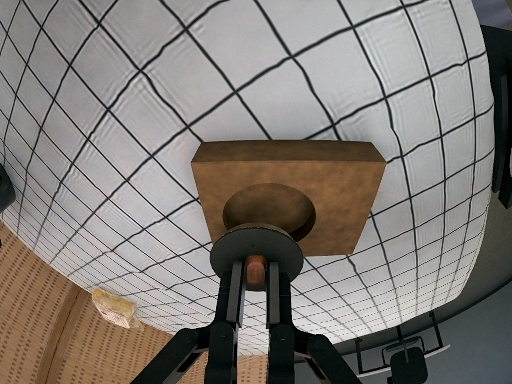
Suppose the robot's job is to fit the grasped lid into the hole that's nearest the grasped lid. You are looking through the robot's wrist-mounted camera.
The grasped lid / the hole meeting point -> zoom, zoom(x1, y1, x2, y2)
zoom(180, 120, 370, 310)
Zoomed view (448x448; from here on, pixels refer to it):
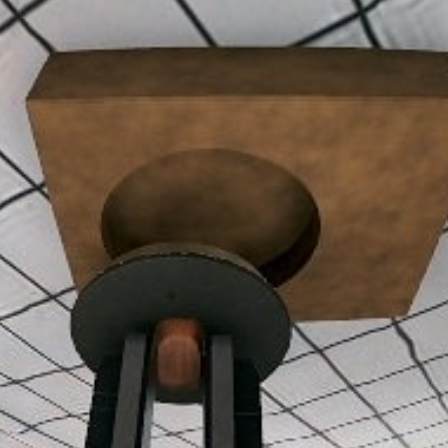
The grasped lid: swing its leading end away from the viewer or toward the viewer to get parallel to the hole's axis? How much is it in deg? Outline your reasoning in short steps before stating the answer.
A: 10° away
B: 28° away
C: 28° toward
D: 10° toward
If it were straight, the grasped lid would be seen about 55° from end-on
It's seen about 45° from end-on
Its tail end leans 55 - 45 = 10° toward the viewer, so its leading end points away from the viewer
Final answer: D
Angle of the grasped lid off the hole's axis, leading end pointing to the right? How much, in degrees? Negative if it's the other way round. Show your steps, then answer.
Leading end at (181, 313)
20 mm back along its center line: (178, 367)
If it were straight, that would be at (178, 374)
The difference has a component of 0.4 px to the right
At about 3.88 px/mm, that's 0.4 / 3.88 = 0.1 mm
Its tail end leans asin(0.1 / 20) = 0° that way
Final answer: 0
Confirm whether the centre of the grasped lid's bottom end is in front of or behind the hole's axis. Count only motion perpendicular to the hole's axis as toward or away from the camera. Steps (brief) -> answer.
Leading end at (181, 313), hole at (210, 237)
Gap along the axis ≈ 13.8 mm
Pushed straight in, it lands at (183, 275)
Its miss has a component of 39.1 px away from the viewer
Scale that way ≈ 2.28 px/mm
Offset = 39.1 / 2.28 = 17.1 mm
Final answer: Behind
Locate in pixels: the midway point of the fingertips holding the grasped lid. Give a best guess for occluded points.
(178, 374)
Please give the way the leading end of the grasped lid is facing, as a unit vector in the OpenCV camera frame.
[0.04, -0.49, 0.87]
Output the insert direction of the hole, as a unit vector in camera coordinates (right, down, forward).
[0.05, -0.63, 0.77]
